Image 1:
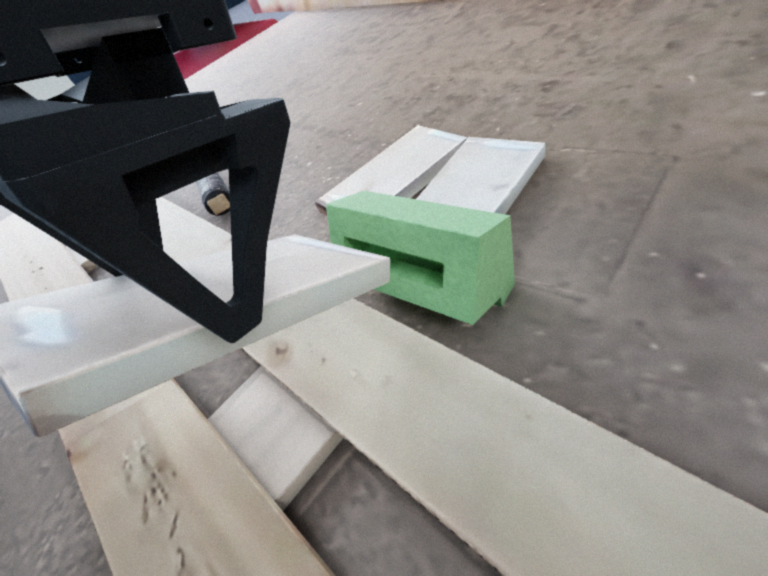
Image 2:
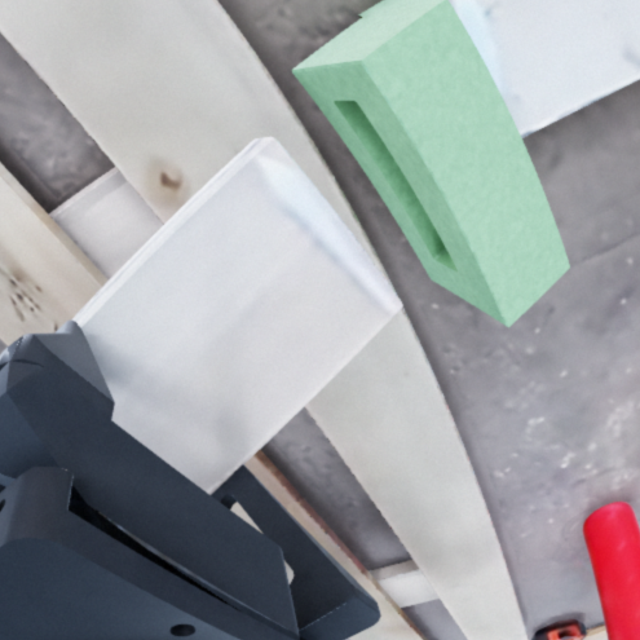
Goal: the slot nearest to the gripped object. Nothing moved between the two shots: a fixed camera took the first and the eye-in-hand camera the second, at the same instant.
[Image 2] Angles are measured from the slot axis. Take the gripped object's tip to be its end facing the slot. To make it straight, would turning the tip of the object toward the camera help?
Yes
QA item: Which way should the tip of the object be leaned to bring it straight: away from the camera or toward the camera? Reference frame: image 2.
The tip should be leaned 6° toward the camera.
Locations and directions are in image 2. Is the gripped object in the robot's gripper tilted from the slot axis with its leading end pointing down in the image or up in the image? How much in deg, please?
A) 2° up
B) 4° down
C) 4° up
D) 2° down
C
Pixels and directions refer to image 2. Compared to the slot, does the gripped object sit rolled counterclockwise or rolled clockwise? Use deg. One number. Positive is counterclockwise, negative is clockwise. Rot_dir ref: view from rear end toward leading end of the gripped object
2
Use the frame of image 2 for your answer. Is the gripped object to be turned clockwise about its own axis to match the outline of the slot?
yes
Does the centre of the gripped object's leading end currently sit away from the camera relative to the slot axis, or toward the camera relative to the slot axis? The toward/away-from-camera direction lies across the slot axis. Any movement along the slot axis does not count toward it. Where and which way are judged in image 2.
toward
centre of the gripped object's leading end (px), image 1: [339, 256]
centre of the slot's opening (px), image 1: [389, 261]
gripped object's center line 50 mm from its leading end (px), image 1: [270, 278]
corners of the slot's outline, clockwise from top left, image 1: [343, 236], [443, 263], [442, 290], [345, 259]
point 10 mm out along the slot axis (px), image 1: [379, 266]
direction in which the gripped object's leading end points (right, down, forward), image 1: [0.62, -0.29, 0.73]
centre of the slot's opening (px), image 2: [401, 188]
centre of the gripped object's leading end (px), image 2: [338, 223]
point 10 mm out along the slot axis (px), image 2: [383, 204]
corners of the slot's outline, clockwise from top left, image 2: [332, 100], [355, 100], [459, 273], [434, 259]
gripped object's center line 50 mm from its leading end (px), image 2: [235, 326]
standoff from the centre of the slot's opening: 32.0 mm
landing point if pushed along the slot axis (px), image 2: [404, 167]
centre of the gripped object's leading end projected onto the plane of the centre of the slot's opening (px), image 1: [373, 239]
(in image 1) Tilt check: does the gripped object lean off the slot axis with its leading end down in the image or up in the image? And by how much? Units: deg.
down, 6°
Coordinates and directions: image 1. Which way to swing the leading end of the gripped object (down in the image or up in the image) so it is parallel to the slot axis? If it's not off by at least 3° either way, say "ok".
up
